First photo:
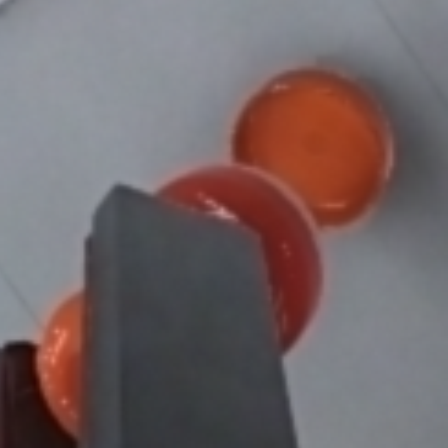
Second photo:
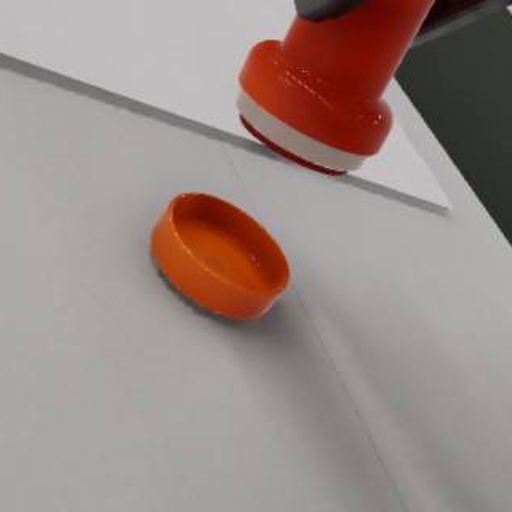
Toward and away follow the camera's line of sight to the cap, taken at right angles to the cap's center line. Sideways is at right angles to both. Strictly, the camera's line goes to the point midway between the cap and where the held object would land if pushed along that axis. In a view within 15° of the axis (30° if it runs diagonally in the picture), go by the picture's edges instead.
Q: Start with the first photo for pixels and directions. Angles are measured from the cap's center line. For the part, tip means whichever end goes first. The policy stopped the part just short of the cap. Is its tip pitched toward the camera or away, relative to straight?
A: Its tip is pitched away from the camera.
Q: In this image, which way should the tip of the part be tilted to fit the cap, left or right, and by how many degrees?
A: Left, 10.3 degrees
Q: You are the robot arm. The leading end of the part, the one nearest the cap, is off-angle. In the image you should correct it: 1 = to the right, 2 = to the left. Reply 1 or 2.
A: 2
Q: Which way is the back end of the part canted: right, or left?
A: It's canted left.
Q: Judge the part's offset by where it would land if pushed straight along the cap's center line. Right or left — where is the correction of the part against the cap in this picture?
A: Right
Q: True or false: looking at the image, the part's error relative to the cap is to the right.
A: False
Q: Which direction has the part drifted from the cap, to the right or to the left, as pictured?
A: It has drifted to the left.
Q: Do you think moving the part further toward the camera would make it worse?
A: No
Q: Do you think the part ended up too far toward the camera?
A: No
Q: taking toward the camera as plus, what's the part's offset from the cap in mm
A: -1.6 mm
